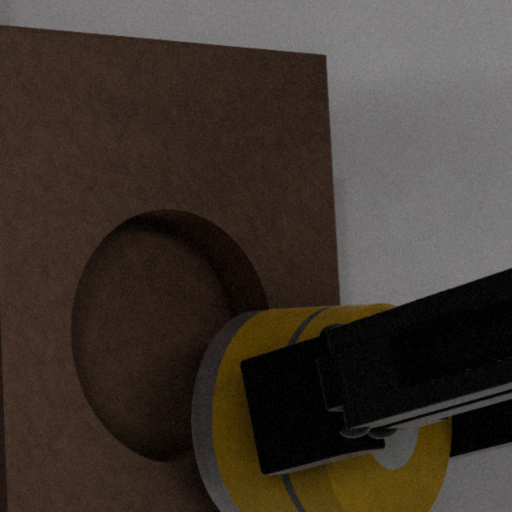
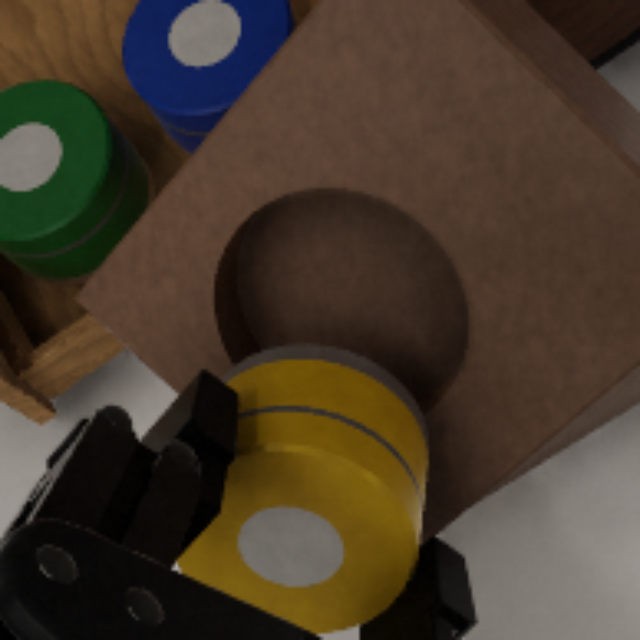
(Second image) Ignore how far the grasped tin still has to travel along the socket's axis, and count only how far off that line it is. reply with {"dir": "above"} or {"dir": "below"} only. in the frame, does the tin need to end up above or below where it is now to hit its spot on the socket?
{"dir": "above"}

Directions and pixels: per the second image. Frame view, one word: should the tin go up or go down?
up

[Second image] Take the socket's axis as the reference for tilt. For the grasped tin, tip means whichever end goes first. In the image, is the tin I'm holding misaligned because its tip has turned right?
No

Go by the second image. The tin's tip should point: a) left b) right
b

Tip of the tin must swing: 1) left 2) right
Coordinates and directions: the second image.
2

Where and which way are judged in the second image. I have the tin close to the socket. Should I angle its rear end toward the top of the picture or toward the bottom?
Top

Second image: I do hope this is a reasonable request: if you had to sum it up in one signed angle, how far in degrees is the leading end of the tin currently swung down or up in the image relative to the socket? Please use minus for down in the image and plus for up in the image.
+9°

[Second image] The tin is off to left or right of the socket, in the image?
Left

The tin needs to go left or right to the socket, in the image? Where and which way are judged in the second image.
Right

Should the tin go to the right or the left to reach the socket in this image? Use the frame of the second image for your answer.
The right
